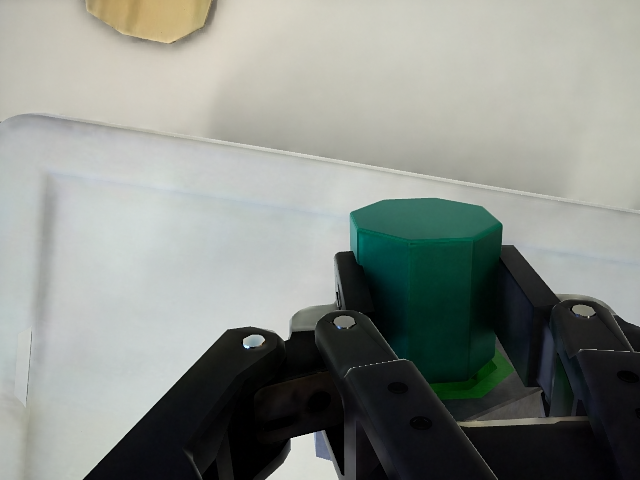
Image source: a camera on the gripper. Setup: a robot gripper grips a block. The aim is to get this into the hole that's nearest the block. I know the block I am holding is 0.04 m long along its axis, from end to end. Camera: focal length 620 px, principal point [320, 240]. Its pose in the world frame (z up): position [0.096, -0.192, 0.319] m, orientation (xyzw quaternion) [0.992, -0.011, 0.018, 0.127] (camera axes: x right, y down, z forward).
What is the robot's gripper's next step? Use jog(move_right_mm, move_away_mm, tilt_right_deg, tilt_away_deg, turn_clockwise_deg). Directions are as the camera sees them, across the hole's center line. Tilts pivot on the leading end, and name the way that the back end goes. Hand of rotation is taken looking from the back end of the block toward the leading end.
jog(-0.1, -1.7, 0, 5, 0)
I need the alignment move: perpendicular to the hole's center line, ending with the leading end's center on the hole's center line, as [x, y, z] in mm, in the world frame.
[-0.4, 0.0, 1.6]
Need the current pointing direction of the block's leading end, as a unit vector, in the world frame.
[0.02, -1.00, -0.09]
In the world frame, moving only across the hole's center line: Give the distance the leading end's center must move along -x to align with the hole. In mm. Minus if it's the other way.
0
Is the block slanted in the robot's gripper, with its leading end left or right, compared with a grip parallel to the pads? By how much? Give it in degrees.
Right, 0.2 degrees
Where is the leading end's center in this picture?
[420, 349]
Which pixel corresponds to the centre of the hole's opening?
[420, 357]
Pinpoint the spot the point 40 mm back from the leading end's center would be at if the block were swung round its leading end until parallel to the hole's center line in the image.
[425, 212]
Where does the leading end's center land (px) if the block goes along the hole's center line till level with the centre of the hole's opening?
[420, 355]
